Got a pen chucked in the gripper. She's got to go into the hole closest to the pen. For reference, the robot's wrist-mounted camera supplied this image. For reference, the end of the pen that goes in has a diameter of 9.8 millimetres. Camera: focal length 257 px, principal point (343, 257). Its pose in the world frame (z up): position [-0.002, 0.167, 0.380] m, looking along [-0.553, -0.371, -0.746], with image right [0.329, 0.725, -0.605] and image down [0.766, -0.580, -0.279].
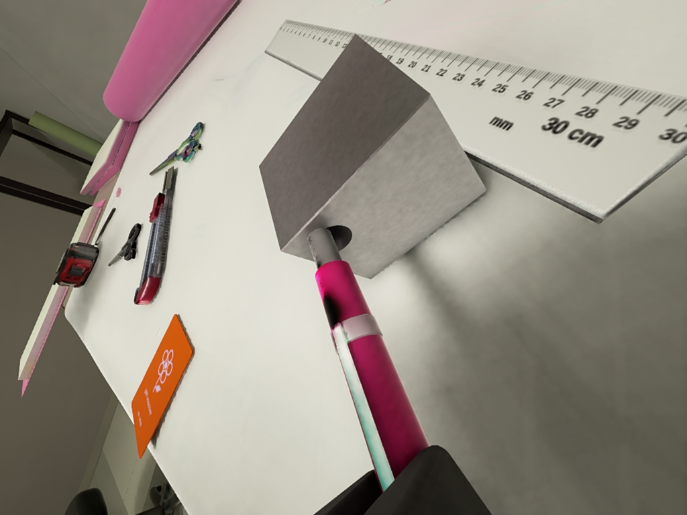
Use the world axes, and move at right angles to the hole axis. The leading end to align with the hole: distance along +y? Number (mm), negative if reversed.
0.4
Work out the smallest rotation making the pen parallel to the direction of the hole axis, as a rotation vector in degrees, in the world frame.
[0, 2, -1]
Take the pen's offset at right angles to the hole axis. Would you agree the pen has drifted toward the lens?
Yes
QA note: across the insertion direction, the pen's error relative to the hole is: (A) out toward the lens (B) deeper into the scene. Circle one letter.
A
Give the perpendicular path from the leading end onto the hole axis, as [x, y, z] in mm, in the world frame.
[0.0, 0.4, -5.7]
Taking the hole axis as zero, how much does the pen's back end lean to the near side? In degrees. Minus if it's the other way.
2
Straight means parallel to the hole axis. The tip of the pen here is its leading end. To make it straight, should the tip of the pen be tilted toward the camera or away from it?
The tip should be tilted 2° toward the camera.
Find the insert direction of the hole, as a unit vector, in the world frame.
[-1.00, 0.00, 0.00]
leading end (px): (318, 235)
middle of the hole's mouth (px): (332, 240)
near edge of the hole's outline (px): (327, 227)
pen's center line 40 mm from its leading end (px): (372, 378)
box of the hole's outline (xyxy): [311, 225, 352, 254]
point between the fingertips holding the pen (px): (429, 493)
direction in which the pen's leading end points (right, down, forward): [-0.32, -0.75, 0.58]
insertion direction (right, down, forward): [-0.33, -0.77, 0.55]
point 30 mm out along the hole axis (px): (370, 332)
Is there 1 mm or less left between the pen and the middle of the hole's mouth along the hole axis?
yes
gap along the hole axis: 0.2 mm
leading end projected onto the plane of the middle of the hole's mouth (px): (318, 235)
